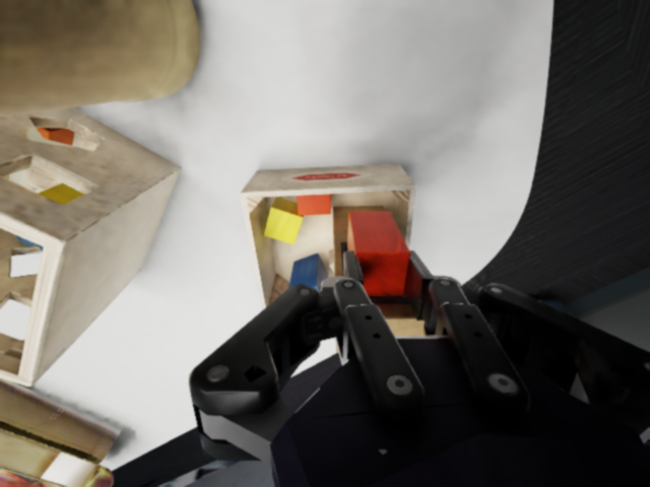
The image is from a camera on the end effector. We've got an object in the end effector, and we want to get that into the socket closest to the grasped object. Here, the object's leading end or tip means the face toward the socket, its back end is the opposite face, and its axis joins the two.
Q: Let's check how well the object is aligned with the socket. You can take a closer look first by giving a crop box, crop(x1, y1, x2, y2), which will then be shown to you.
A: crop(330, 210, 440, 320)
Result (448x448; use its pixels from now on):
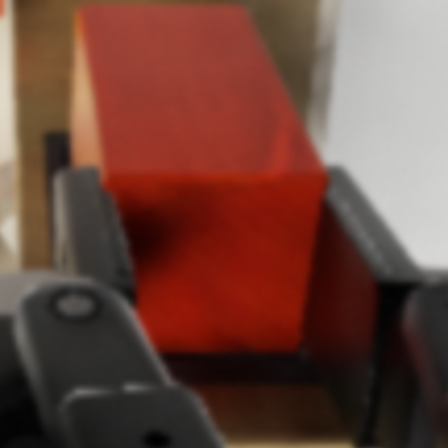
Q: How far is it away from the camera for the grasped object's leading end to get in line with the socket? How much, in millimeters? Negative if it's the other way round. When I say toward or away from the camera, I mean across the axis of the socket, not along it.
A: 2
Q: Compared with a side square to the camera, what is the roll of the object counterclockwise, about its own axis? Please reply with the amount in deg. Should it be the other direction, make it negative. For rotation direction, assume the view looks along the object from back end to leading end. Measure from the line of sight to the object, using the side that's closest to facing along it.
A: 10
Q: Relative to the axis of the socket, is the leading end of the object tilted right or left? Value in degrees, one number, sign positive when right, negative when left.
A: -1
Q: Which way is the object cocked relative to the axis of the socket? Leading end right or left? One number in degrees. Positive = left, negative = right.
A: 1
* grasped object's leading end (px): [171, 240]
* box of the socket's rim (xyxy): [59, 142, 308, 361]
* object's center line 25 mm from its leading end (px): [184, 99]
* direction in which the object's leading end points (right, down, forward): [0.00, 0.88, 0.48]
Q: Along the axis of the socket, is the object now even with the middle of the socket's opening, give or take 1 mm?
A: yes
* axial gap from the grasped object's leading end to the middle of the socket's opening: 1 mm
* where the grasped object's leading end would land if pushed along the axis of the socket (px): [171, 244]
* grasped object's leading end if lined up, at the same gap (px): [167, 233]
